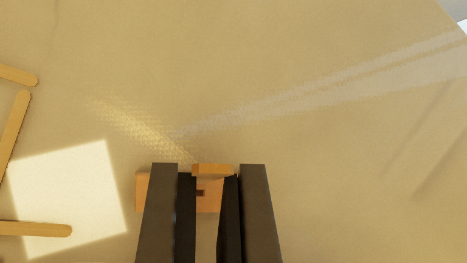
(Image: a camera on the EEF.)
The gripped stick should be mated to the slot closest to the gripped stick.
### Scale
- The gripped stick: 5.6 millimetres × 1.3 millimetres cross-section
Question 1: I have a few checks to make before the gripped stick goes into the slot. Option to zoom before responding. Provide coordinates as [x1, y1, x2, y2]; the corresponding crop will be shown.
[170, 140, 270, 240]
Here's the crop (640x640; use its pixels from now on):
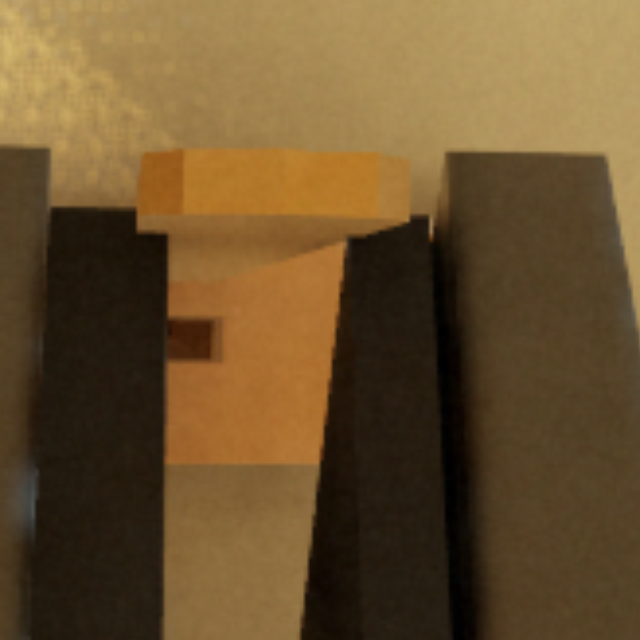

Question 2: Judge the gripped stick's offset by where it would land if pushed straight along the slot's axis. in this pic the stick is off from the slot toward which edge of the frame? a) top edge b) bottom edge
a

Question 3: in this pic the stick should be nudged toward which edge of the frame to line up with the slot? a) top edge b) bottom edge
b

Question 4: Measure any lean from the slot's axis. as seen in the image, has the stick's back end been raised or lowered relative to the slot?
it's been raised.

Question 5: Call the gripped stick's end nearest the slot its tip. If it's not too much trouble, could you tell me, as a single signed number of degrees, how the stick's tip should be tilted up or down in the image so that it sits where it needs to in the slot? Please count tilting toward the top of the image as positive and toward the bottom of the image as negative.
+4°

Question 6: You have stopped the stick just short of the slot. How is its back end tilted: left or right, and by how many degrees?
Left, 7°

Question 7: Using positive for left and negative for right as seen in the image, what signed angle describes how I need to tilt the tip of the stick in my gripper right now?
7°

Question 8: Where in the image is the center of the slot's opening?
[159, 340]

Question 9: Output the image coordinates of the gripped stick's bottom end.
[167, 271]

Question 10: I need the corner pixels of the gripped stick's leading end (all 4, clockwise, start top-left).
[131, 260], [203, 262], [203, 282], [130, 281]

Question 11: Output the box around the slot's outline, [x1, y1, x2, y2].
[105, 319, 212, 360]

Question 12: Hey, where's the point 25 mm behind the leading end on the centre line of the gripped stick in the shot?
[175, 265]

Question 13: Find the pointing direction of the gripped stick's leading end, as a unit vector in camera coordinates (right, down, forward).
[-0.09, 0.11, 0.99]

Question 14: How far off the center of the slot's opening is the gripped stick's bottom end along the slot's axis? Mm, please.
Can't tell exactly from nearly end-on: probably 0 to 19 mm. A look from the side would settle it.

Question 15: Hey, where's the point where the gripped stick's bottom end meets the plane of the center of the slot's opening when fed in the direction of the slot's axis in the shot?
[162, 269]
